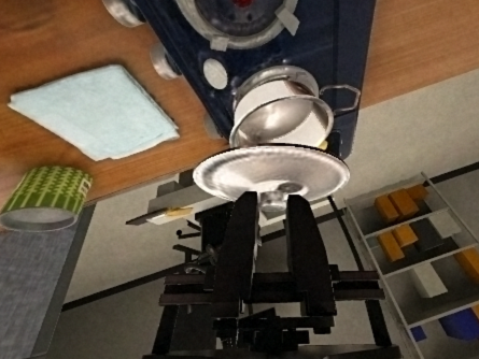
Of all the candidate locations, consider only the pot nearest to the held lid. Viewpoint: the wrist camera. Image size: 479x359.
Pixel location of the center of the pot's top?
(283, 137)

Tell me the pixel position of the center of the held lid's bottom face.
(272, 180)

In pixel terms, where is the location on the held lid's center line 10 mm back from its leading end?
(272, 197)

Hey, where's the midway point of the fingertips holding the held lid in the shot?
(272, 197)

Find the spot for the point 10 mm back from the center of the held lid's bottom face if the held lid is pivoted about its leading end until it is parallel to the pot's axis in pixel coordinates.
(276, 195)

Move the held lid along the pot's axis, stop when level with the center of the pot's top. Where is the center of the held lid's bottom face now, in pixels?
(258, 128)

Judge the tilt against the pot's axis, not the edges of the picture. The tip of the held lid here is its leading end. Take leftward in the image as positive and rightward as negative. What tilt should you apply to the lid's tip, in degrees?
14.5°

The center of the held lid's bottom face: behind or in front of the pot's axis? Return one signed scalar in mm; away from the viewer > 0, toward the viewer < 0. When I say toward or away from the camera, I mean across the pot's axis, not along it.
-22.2

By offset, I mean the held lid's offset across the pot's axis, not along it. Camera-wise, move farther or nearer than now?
Farther

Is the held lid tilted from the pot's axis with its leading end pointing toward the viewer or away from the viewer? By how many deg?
3.1 deg toward

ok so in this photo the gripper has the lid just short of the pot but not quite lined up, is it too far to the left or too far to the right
too far to the left

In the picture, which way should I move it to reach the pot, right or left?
right

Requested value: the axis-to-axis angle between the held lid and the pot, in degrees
14.8
